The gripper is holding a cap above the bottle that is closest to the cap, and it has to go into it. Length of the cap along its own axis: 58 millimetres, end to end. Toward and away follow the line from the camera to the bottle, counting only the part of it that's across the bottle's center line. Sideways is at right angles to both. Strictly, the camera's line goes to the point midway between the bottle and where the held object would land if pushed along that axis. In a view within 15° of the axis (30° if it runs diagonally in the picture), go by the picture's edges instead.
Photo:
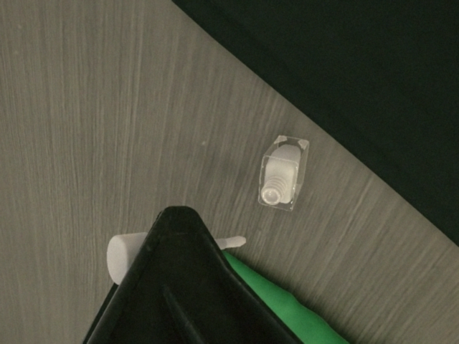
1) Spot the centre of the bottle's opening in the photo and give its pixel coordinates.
(270, 196)
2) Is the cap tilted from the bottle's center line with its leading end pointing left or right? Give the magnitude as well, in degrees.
right, 34 deg
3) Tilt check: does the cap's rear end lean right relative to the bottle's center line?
no
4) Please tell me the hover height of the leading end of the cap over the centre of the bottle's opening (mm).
39.5 mm
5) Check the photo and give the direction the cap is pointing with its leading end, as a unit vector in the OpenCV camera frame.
[0.75, 0.01, 0.67]
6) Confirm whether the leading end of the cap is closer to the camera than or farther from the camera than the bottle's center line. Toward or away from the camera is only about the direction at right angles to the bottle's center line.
closer
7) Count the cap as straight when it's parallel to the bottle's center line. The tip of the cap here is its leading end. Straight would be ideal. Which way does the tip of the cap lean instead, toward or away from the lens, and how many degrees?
Away from the lens, 10°
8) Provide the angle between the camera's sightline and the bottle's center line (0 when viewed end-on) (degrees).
36 deg
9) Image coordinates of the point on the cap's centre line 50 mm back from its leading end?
(137, 256)
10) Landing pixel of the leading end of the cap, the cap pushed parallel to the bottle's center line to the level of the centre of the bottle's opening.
(270, 193)
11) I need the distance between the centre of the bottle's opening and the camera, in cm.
19.0 cm
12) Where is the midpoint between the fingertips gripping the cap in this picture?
(131, 237)
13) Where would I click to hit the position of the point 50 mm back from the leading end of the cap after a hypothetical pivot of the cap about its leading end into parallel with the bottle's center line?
(190, 335)
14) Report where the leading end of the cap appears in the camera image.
(244, 240)
